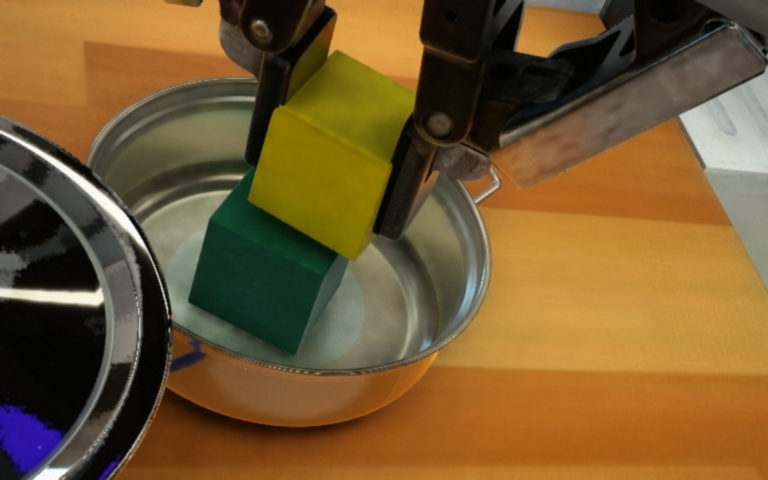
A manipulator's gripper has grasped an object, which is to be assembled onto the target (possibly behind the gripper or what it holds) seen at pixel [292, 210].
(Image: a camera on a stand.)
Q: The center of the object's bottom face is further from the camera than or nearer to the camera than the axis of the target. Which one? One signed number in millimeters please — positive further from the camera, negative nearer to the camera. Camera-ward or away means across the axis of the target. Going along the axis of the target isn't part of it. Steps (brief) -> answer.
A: Leading end at [329, 200], target at [292, 210]
Gap along the axis ≈ 3.6 mm
Pushed straight on, it lands at [325, 211]
Its miss has a component of 9.8 px further from the camera
Scale that way ≈ 2.78 px/mm
Offset = 9.8 / 2.78 = 3.5 mm
Answer: 3.5
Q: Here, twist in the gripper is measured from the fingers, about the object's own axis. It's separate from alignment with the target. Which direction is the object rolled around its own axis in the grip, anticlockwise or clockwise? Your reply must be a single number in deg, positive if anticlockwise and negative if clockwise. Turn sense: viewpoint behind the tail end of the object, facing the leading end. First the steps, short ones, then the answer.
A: Across its leading end, its midline runs from [277, 171] to [381, 230]
Square in the fingers, that would run from [276, 173] to [382, 229]
So it's rolled about 3° clockwise
Answer: -3
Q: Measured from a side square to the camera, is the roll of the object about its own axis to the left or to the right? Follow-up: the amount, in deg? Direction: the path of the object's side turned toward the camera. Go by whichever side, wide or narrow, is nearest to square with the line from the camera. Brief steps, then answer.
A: Across its leading end, its midline runs from [277, 171] to [381, 230]
Square to the camera, that would run from [271, 180] to [386, 221]
So it's rolled about 16° to the left
Answer: Left, 16 degrees
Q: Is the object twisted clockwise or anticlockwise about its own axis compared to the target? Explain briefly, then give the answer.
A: Across its leading end, its midline runs from [277, 171] to [381, 230]
Matched to the target, that would run from [274, 174] to [384, 227]
So it's rolled about 6° clockwise
Answer: Clockwise
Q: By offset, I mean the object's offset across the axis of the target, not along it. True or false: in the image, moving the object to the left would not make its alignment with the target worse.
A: True
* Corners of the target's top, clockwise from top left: [262, 151], [371, 204], [325, 276], [208, 218]
